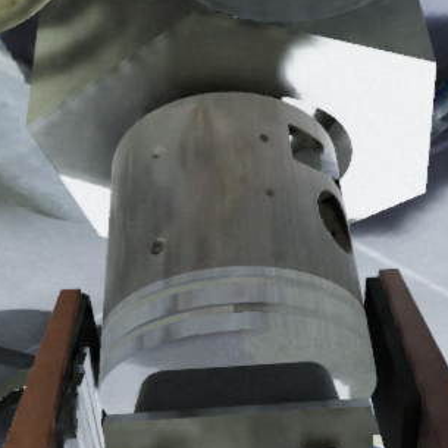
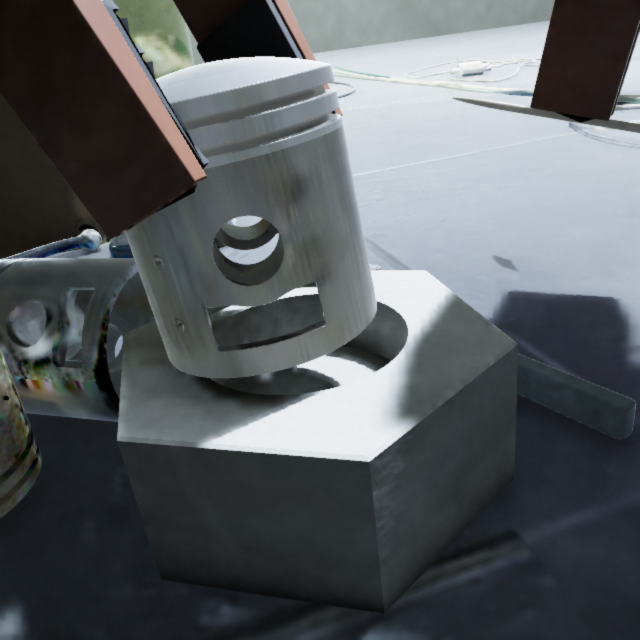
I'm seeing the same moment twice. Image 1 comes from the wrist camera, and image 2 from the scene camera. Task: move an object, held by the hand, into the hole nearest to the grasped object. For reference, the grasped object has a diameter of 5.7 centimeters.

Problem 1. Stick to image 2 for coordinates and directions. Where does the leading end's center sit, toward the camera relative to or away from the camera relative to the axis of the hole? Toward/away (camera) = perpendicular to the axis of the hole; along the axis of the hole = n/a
toward
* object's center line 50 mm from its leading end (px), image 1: (235, 351)
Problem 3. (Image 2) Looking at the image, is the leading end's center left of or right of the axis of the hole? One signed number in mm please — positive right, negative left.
-7
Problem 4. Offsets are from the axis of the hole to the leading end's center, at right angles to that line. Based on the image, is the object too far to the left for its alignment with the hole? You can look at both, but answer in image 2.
Yes
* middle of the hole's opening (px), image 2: (302, 336)
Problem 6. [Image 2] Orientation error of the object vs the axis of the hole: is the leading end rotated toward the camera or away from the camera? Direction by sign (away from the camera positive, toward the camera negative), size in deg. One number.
-3
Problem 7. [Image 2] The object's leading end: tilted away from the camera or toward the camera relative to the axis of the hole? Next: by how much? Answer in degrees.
toward, 3°
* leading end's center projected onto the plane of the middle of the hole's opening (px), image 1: (223, 153)
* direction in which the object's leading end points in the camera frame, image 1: [-0.05, -0.78, 0.63]
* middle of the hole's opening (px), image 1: (243, 164)
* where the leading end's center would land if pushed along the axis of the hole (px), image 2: (275, 343)
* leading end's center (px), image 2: (272, 324)
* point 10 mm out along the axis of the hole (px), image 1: (245, 196)
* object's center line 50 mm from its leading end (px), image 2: (222, 135)
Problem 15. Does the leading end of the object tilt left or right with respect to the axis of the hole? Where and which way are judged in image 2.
right
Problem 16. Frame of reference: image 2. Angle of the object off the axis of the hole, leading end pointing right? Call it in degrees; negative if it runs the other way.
5
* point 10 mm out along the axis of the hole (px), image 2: (297, 304)
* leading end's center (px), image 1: (224, 172)
